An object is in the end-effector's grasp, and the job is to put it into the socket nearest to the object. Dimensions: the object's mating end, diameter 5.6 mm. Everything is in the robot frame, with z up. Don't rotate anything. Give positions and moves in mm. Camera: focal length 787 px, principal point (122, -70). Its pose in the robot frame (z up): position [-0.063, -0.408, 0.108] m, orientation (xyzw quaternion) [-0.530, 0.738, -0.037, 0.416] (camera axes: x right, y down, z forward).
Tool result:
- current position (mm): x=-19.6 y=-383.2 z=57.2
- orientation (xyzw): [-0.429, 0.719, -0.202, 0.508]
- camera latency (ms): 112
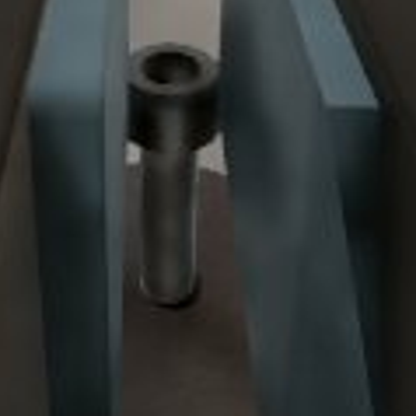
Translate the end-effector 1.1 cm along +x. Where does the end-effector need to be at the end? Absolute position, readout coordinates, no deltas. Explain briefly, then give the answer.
Now at x=-19.6 y=-383.2 z=57.2
Move by x=11.0 y=0.0 z=0.0
x: -19.6 + 11.0 = -8.6
y: -383.2 + 0.0 = -383.2
z: 57.2 + 0.0 = 57.2
Answer: x=-8.6 y=-383.2 z=57.2
